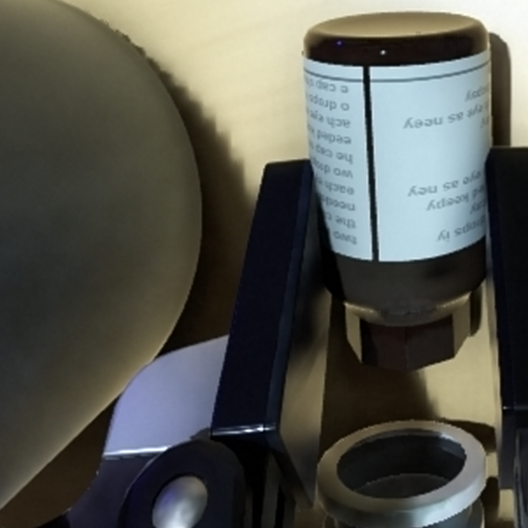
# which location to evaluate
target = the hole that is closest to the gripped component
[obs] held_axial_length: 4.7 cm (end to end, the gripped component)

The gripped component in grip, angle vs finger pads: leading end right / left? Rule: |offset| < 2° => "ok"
ok

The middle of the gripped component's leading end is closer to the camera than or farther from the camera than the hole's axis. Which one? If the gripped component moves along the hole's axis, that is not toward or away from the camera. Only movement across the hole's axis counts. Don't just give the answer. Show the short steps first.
Leading end at (409, 335), hole at (401, 460)
Gap along the axis ≈ 17.0 mm
Pushed straight in, it lands at (413, 449)
Its miss has a component of 9.7 px farther from the camera
Scale that way ≈ 3.6 px/mm
Offset = 9.7 / 3.6 = 2.7 mm
So: farther

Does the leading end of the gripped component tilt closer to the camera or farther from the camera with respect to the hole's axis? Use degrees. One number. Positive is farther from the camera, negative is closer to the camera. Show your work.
If it were straight, the gripped component would be seen about 70° from end-on
It's seen about 59° from end-on
Its tail end leans 70 - 59 = 11° closer to the camera, so its leading end points farther from the camera
So: 11
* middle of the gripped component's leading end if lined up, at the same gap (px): (396, 343)
